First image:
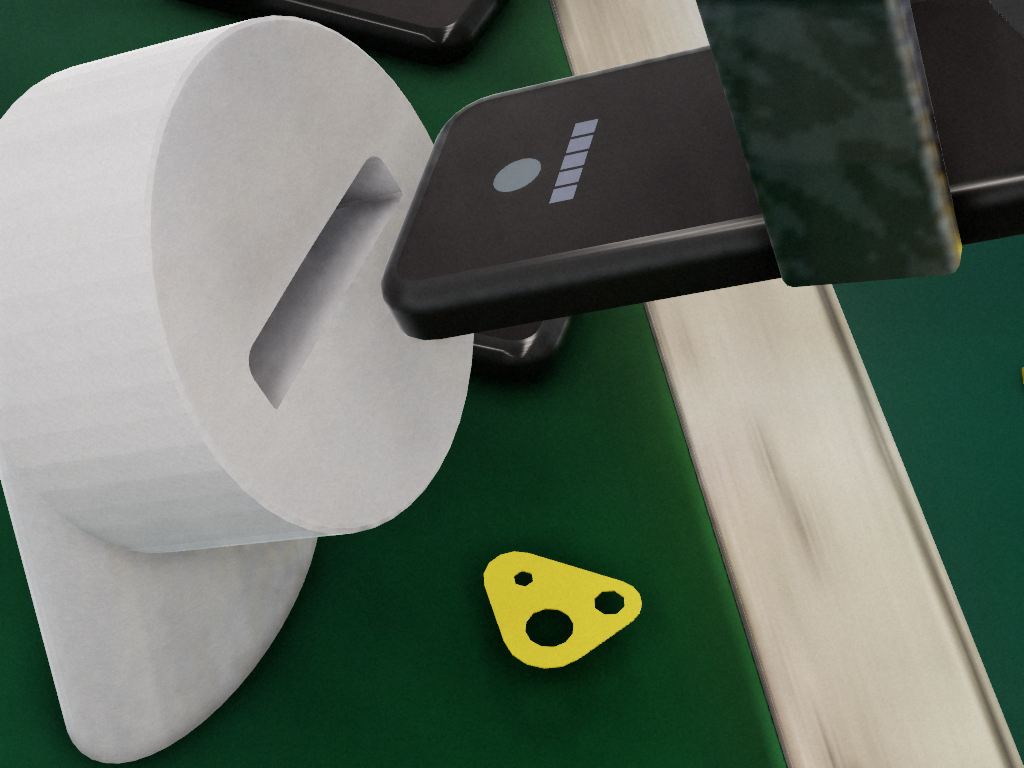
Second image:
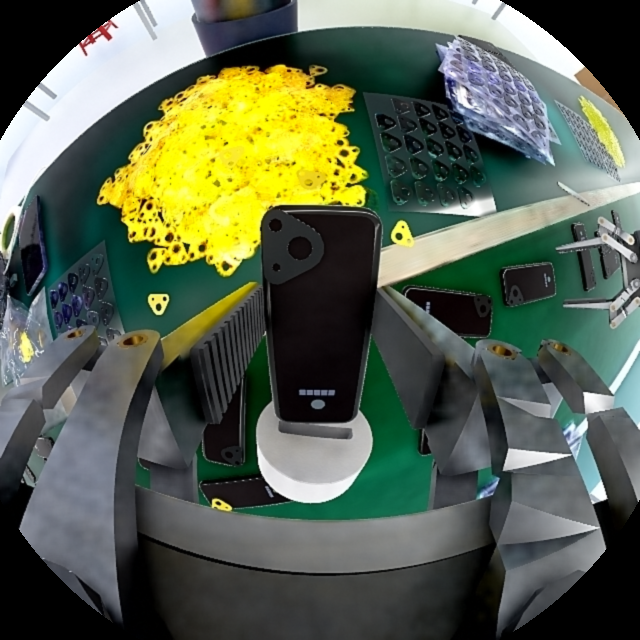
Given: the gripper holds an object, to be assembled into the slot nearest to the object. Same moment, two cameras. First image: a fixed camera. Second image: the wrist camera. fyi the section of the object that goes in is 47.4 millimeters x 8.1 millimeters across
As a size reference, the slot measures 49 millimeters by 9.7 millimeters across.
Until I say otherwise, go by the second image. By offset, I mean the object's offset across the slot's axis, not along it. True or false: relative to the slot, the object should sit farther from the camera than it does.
True
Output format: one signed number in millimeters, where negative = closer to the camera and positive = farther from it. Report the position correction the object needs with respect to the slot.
5.0
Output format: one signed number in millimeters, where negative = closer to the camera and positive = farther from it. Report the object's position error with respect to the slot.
-5.0
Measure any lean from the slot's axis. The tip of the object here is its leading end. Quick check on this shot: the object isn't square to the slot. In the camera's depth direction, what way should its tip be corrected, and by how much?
Away from the camera, 3°
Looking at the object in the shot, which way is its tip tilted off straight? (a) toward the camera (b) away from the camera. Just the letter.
a
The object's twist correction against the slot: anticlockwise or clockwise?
The twist correction is clockwise.
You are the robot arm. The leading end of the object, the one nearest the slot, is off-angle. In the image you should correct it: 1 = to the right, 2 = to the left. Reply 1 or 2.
2
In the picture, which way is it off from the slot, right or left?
left
